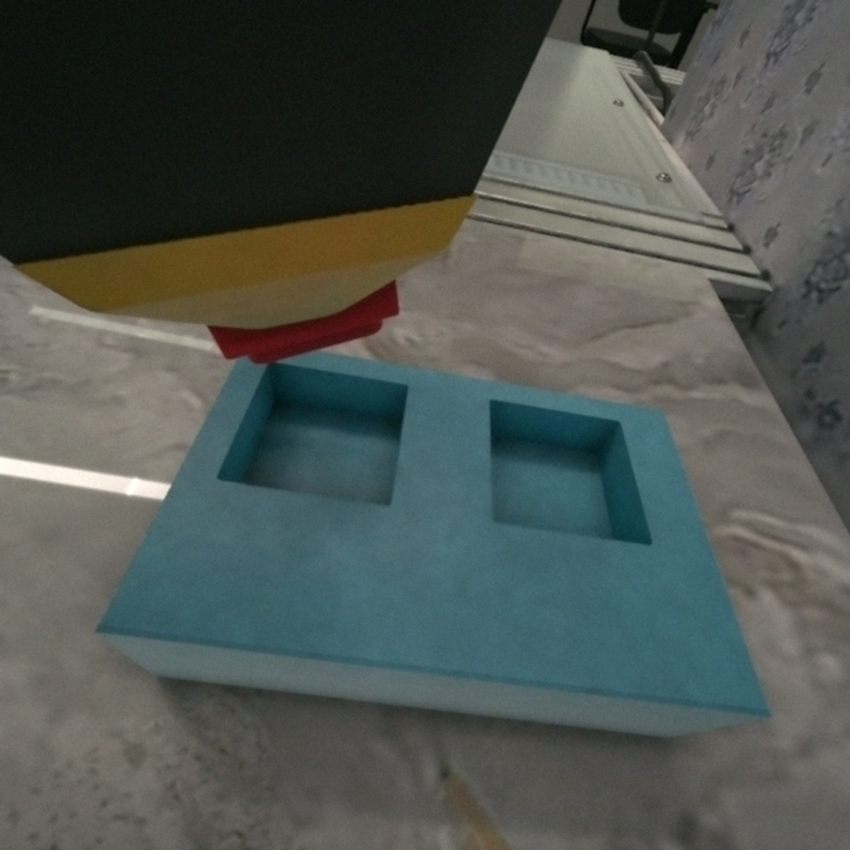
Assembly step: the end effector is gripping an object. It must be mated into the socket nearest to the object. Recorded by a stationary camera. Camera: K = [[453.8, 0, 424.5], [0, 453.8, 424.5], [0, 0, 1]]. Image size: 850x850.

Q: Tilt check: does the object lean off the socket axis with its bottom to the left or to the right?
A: Right

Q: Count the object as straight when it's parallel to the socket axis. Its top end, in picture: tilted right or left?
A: left

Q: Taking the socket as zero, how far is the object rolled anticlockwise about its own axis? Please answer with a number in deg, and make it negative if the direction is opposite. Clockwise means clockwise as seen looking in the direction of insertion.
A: +24.2

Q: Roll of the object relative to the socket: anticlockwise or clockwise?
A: Anticlockwise

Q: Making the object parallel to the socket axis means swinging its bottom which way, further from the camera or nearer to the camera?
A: Nearer

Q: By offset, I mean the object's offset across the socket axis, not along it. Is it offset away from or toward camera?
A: Away
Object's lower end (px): [307, 308]
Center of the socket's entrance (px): [323, 426]
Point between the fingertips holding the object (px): [288, 274]
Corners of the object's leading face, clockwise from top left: [236, 286], [354, 257], [387, 332], [250, 369]
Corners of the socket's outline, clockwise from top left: [268, 360], [408, 384], [391, 506], [215, 479]
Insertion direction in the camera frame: [-0.16, 0.63, 0.76]
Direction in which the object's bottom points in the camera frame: [0.04, 0.58, 0.81]
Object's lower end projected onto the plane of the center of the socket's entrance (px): [311, 383]
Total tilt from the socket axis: 12.2°
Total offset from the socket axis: 14 mm
